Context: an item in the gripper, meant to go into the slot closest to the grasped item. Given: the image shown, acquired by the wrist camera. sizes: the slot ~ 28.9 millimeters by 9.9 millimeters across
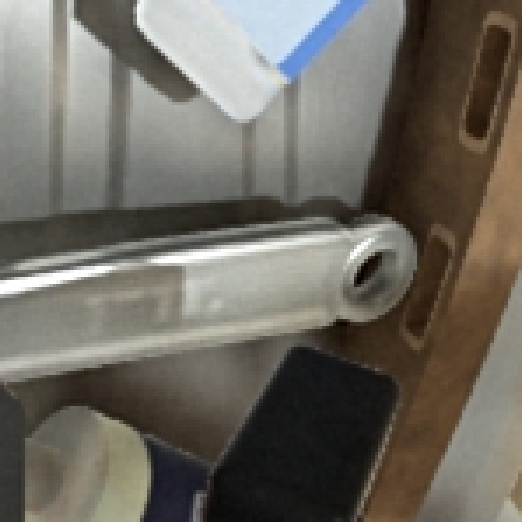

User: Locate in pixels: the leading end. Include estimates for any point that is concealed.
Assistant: [408, 262]
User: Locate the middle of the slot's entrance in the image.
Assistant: [427, 288]
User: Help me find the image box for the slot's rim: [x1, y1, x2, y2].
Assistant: [405, 236, 450, 338]
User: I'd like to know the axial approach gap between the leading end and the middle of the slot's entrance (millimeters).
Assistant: 2 mm
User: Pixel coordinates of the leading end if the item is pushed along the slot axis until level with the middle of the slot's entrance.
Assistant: [413, 262]
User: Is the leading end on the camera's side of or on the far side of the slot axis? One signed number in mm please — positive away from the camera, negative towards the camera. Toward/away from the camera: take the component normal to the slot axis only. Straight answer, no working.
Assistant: +6
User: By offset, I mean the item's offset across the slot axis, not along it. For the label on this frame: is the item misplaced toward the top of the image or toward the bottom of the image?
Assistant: Top
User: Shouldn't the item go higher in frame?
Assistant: No
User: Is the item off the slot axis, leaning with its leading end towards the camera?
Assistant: no
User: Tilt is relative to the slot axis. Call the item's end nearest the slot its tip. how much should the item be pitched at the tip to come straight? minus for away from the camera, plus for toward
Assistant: +1.7°
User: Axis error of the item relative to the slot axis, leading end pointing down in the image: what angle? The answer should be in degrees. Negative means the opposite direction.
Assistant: -6.6
